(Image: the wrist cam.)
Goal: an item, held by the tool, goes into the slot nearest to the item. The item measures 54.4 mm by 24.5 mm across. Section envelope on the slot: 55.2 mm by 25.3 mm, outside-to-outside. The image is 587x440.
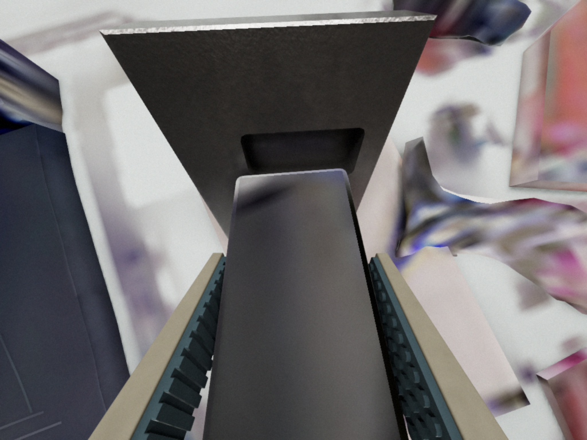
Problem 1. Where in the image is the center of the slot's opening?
[302, 157]

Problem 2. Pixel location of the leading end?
[292, 185]

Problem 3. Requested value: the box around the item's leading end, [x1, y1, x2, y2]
[236, 166, 345, 200]

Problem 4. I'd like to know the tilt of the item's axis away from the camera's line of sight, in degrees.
52

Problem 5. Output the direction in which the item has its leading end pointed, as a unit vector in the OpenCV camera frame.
[-0.04, -0.89, 0.45]

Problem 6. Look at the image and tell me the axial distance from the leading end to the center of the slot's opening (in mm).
3

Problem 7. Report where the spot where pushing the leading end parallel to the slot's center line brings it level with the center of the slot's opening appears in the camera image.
[291, 181]

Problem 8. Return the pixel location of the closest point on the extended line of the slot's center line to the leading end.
[303, 160]

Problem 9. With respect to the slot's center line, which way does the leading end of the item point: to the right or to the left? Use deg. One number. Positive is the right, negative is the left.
3

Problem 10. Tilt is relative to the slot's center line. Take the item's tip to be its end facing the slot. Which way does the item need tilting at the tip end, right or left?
Left

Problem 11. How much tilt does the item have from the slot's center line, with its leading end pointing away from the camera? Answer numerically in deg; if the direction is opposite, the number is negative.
-10

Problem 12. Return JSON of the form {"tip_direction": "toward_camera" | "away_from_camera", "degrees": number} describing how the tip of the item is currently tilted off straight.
{"tip_direction": "toward_camera", "degrees": 10}

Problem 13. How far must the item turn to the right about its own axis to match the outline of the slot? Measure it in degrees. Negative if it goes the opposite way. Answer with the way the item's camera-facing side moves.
3

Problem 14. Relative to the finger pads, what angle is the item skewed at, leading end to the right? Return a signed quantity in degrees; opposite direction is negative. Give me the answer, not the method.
-3

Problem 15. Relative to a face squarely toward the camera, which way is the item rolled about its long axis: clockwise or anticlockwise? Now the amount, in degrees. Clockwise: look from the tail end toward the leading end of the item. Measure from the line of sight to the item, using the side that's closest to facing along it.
2 deg anticlockwise

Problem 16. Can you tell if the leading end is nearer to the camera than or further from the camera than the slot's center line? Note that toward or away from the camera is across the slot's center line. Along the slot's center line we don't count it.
further

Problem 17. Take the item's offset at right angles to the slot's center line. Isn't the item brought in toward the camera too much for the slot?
No
